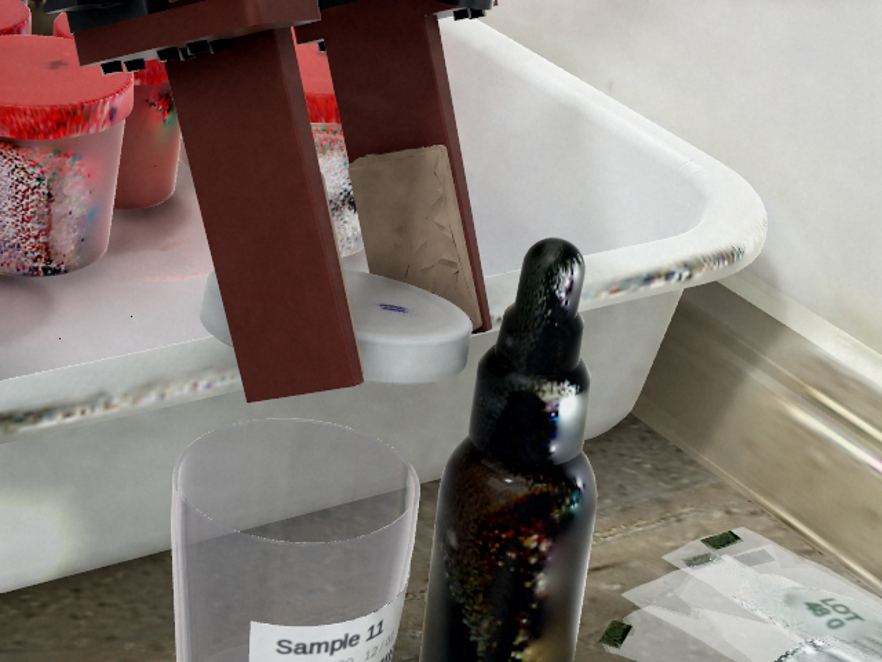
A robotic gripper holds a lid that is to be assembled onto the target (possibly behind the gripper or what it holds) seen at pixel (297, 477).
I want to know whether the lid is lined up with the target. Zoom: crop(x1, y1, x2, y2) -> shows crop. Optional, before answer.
crop(120, 142, 640, 662)
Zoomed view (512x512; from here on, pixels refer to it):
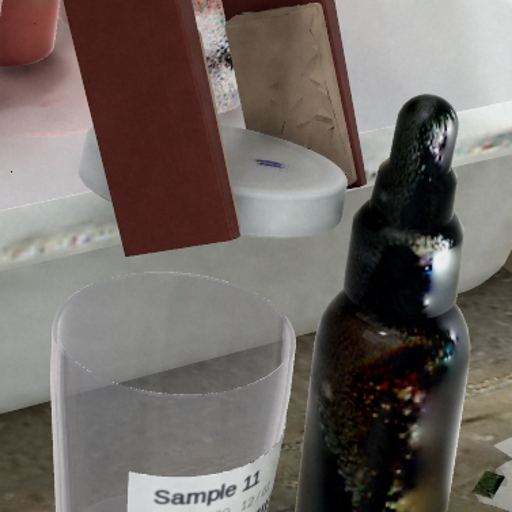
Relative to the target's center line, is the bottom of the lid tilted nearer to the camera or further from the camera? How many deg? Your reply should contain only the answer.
nearer, 11.9°
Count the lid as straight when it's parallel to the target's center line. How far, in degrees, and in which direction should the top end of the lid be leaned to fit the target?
5.6° to the left
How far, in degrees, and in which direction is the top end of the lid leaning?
5.6° to the right
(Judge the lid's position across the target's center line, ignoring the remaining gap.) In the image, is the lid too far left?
No
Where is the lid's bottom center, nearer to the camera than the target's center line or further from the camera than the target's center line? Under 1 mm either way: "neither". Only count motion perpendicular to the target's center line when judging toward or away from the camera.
further
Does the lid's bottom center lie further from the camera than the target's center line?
yes
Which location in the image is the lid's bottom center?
[210, 194]
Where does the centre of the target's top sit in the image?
[174, 330]
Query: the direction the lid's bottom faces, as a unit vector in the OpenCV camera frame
[-0.19, 0.95, 0.25]
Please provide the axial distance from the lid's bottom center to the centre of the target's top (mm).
27 mm
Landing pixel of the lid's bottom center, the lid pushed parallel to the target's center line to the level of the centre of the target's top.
[200, 308]
